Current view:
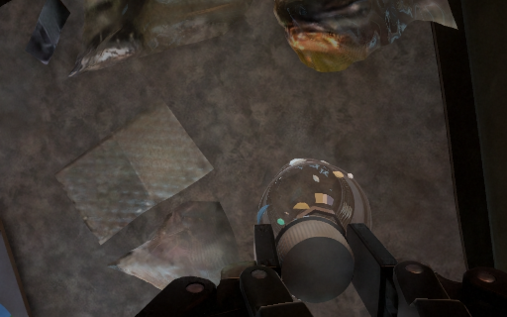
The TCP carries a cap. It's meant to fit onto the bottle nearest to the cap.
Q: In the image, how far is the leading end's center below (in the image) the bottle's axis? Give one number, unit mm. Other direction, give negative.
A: 1
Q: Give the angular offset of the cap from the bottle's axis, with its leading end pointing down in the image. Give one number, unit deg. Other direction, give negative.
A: -12
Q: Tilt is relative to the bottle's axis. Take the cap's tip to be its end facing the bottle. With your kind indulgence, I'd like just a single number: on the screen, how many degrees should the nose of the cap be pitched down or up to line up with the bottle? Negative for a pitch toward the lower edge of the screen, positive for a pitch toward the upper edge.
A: -12°
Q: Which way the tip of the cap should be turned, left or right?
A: It should be turned to the right.
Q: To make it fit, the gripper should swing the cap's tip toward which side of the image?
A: Right
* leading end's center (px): [310, 251]
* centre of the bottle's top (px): [319, 235]
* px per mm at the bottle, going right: 2.2
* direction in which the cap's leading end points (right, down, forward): [-0.05, -0.23, 0.97]
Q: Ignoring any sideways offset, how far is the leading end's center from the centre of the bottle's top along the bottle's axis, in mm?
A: Can't tell exactly from nearly end-on: probably 18 to 39 mm. A side view would settle it.
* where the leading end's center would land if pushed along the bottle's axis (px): [307, 238]
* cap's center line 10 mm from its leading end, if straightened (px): [311, 257]
